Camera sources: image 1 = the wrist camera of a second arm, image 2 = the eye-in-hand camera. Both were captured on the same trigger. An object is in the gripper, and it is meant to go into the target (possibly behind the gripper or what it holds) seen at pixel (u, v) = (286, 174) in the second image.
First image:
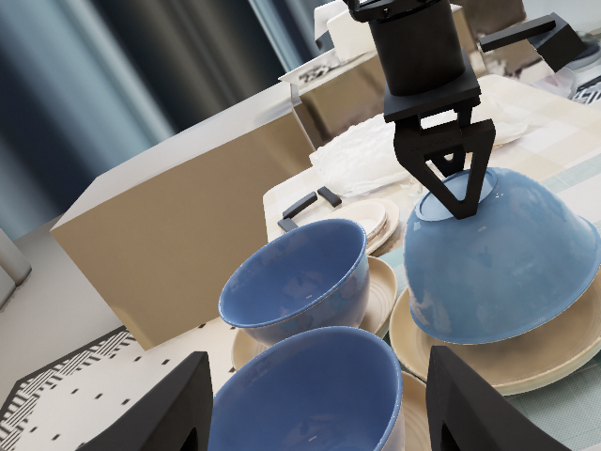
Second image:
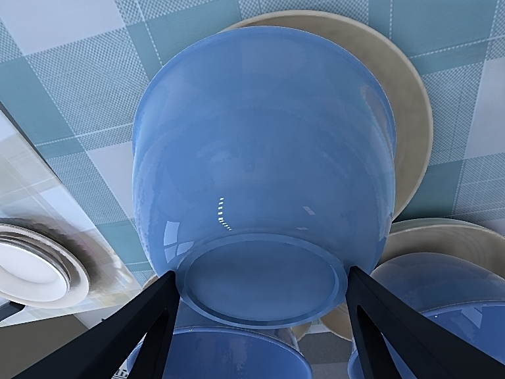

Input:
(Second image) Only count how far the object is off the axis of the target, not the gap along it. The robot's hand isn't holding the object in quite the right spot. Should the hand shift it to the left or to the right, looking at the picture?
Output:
It should shift it to the right.

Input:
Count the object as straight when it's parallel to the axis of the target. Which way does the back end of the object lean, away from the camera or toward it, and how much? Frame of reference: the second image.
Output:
Away from the camera, 5 degrees.

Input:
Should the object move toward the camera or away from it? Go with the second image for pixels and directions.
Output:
away

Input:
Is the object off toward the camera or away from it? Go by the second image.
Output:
toward
